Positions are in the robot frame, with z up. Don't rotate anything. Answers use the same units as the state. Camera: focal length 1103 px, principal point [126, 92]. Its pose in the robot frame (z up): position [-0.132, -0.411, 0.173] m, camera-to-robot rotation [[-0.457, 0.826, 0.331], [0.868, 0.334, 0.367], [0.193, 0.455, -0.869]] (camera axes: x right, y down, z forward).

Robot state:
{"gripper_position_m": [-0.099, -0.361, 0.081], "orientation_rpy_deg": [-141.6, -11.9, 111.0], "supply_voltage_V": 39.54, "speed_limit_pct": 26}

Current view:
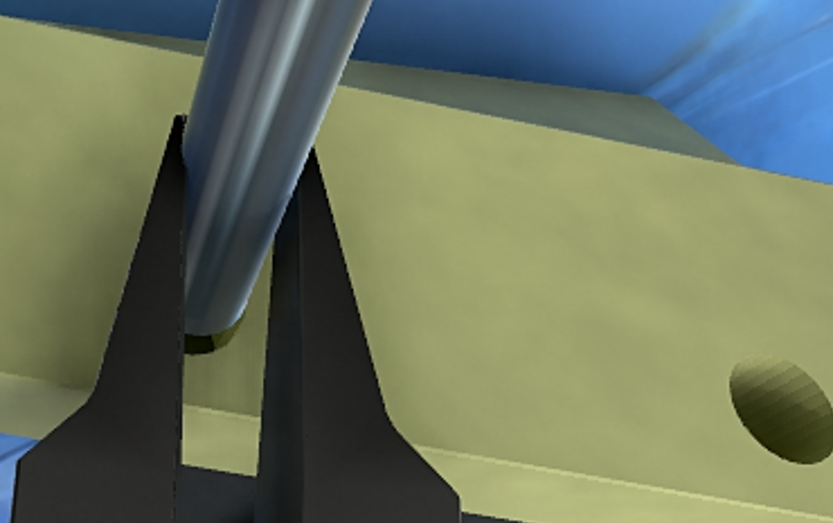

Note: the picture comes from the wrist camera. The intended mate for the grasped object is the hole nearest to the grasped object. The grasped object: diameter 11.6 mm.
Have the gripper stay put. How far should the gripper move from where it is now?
[0.000, 0.000, 0.000]
